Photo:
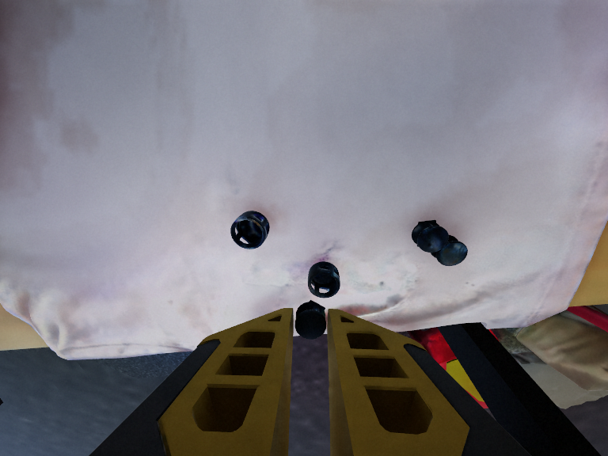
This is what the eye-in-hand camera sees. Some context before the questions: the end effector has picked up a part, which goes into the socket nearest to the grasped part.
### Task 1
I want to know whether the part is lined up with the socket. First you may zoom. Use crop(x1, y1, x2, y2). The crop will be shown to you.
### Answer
crop(250, 250, 350, 350)
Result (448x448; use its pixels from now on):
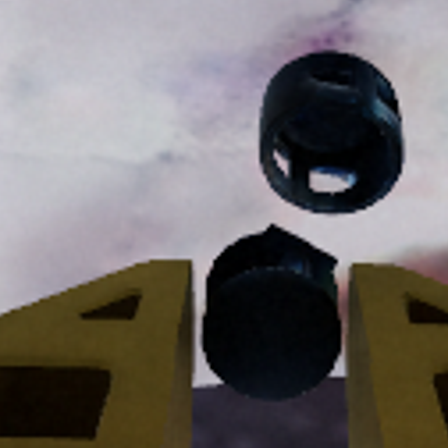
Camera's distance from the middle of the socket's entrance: 10.7 cm
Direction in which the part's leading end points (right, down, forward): [0.03, -0.18, 0.98]
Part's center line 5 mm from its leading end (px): (271, 322)
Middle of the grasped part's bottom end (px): (271, 291)
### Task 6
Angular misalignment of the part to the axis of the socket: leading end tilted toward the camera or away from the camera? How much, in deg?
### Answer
Away, 12.8°
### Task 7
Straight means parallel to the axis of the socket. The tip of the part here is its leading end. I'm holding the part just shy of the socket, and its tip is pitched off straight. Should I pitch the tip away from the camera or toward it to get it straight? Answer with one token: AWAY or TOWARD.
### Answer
TOWARD
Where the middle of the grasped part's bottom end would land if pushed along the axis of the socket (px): (275, 194)
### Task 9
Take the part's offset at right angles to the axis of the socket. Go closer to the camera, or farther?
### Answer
Closer.
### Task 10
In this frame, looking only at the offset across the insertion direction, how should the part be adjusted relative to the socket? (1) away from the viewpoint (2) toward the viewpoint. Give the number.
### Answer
2
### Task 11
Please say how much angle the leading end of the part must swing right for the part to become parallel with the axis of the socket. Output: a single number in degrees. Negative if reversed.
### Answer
2.2
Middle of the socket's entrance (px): (331, 160)
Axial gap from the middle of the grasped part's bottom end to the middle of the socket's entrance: 14.0 mm
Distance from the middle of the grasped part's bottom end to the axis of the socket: 7.9 mm
